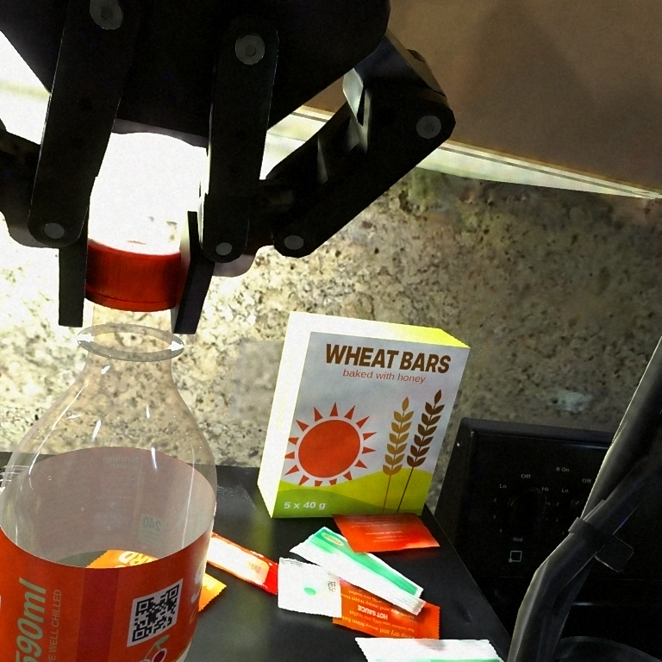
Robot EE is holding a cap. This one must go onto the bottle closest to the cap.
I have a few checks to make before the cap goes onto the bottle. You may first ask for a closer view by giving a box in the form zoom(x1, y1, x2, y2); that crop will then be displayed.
zoom(0, 150, 240, 390)
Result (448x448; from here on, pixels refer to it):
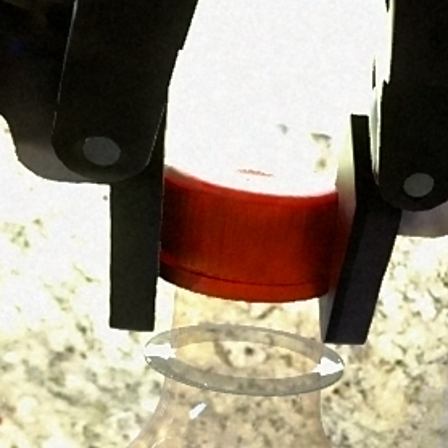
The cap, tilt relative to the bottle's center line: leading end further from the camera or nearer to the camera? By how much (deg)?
3 degrees further
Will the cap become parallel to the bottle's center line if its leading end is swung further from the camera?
No
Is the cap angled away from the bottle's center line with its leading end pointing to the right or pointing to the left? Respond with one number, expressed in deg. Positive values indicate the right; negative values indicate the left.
0
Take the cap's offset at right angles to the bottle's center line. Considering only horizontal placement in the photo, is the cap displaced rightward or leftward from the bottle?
It's displaced leftward.
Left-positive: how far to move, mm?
-2 mm
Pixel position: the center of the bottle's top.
[247, 352]
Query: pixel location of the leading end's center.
[244, 272]
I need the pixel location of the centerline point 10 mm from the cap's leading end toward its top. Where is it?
[250, 216]
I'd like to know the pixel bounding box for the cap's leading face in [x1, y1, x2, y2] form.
[149, 245, 333, 303]
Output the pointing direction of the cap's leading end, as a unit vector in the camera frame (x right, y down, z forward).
[-0.22, 0.92, 0.31]
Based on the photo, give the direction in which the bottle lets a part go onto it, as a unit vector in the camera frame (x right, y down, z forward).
[-0.20, 0.94, 0.27]
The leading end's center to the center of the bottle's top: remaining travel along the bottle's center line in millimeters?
14 mm
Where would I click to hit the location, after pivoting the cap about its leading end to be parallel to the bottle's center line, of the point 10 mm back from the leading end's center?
[250, 215]
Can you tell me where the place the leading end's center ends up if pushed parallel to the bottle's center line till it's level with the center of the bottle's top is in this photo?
[235, 351]
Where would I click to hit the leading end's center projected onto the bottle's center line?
[256, 274]
